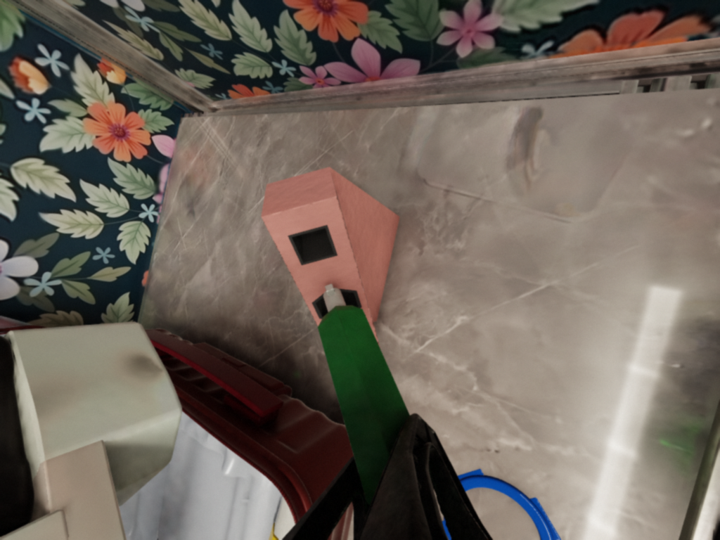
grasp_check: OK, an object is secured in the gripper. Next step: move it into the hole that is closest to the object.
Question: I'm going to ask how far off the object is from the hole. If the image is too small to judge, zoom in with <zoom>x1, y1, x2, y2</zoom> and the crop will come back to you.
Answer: <zoom>240, 200, 570, 530</zoom>
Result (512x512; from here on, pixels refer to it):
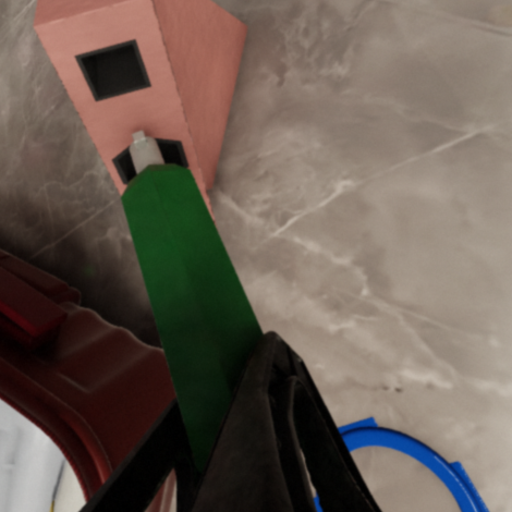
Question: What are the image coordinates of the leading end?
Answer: x=142, y=146
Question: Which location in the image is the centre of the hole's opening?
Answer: x=151, y=163
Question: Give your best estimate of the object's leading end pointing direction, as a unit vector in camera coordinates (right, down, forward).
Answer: [-0.33, -0.66, 0.68]
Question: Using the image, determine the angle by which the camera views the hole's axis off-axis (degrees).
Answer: 48
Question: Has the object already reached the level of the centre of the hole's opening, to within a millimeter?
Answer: no
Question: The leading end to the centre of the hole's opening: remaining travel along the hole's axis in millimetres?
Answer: 6.0 mm
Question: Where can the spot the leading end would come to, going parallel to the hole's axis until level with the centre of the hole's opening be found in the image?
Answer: x=141, y=136
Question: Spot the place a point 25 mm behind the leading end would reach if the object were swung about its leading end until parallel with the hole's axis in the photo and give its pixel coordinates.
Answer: x=149, y=192
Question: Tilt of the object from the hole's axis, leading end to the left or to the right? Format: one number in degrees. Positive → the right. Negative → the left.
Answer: -9
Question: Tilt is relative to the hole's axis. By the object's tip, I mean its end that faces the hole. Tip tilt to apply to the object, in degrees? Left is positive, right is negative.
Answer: -9°
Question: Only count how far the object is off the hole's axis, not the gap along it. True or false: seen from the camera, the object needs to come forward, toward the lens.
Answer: False
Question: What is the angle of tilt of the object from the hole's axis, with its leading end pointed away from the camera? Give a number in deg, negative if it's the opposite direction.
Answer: -3
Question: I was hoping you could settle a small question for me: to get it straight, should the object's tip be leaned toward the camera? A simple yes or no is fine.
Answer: No
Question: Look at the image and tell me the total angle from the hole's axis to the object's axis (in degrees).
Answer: 9
